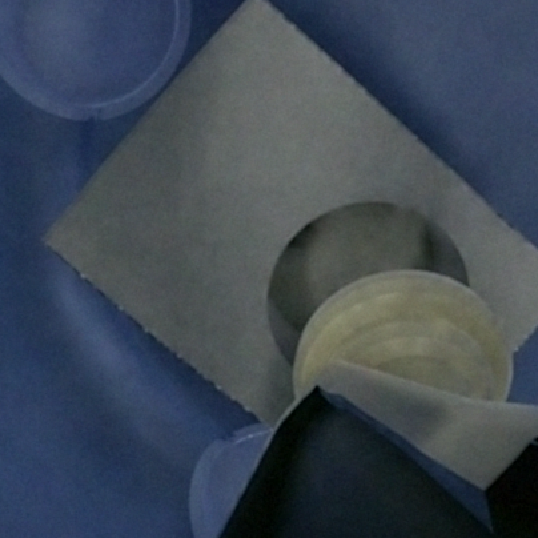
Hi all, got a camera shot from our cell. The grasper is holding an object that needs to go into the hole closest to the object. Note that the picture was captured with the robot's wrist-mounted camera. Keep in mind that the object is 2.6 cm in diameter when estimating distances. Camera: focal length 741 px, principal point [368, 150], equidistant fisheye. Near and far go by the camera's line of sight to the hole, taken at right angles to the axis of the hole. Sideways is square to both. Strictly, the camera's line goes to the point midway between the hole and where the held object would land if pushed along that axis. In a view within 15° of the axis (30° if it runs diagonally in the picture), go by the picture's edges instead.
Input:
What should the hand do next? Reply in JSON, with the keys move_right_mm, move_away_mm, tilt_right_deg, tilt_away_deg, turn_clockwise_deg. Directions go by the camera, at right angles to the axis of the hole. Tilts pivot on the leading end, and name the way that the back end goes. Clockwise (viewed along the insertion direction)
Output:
{"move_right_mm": 0.3, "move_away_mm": -1.7, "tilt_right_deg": 8, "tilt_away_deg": -5, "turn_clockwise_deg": 0}
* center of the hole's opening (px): [370, 303]
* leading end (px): [401, 365]
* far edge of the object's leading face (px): [443, 440]
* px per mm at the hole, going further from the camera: 6.4
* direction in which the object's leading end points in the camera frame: [-0.05, -0.22, 0.97]
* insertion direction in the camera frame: [-0.15, -0.09, 0.99]
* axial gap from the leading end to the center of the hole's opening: 22 mm
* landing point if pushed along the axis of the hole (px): [374, 313]
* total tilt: 10 deg
